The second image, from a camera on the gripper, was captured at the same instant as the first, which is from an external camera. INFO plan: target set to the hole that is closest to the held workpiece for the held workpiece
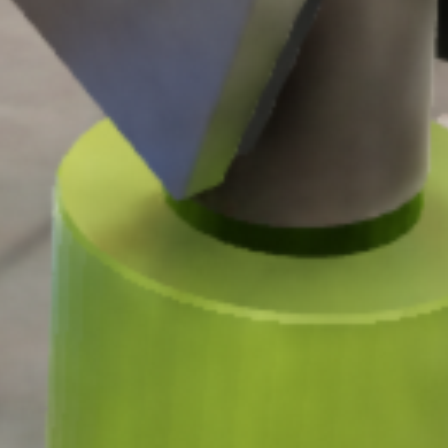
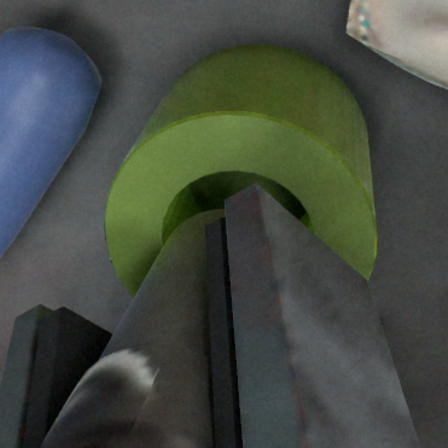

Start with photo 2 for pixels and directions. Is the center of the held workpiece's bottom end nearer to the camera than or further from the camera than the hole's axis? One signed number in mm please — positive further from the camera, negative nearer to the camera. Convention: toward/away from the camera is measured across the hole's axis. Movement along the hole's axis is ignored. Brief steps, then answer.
Photo 2: leading end at [232, 276], hole at [237, 240]
Photo 1: leading end at [299, 165], hole at [292, 188]
Let g be the gap along the axis, d the offset away from photo 2's camera, and s the offset to the right in photo 2
s ≈ 0.5 mm
In photo 2 it looks 4.7 mm out along the axis: 0.53 g + 0.85 d = 4.7
In photo 1 it looks 1.9 mm out along the axis: 0.88 g - 0.48 d - 0.01 s = 1.9
Solving: g = 3.9 mm, d = 3.1 mm
Answer: 3.1
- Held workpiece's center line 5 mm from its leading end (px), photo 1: [300, 108]
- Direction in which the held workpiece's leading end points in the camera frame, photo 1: [0.00, 0.90, 0.44]
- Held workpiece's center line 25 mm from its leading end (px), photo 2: [183, 404]
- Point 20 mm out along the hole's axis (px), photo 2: [215, 332]
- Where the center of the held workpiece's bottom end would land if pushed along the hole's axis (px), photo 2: [236, 260]
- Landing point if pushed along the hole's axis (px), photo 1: [295, 207]

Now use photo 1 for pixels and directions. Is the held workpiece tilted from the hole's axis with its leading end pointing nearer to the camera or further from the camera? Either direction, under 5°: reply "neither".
neither
